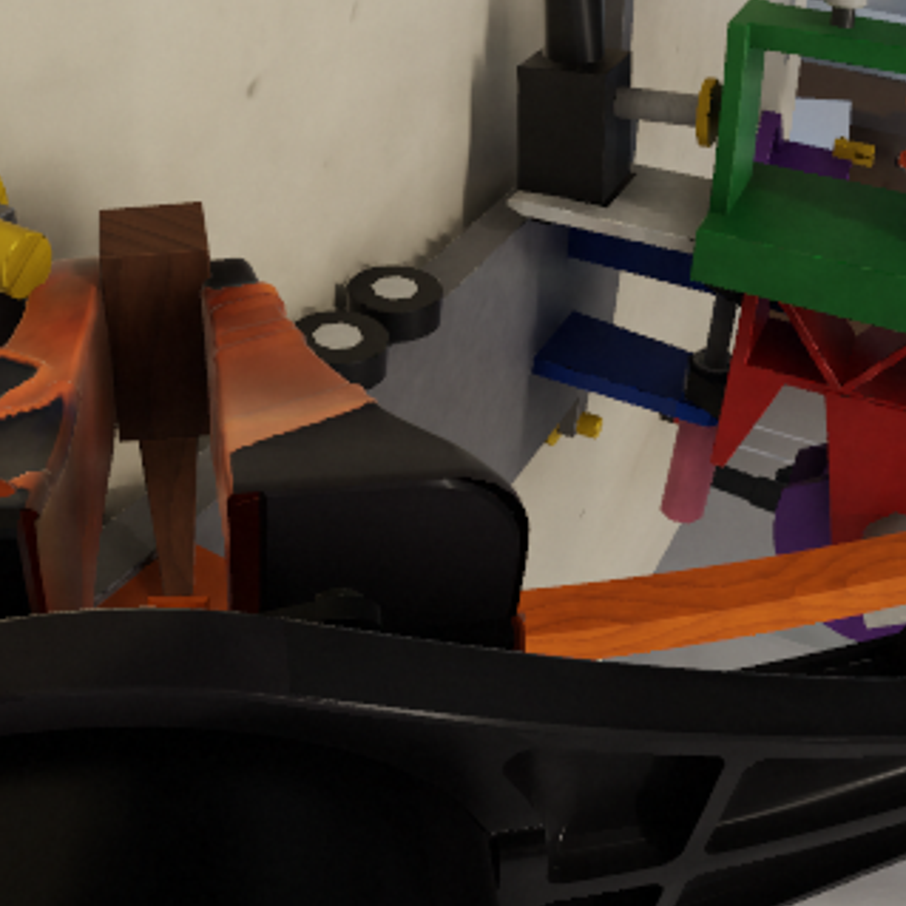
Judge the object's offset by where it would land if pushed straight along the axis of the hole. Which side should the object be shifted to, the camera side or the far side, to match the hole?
The camera side, 4.1 mm.
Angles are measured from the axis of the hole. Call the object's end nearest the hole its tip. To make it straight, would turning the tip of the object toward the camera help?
Yes
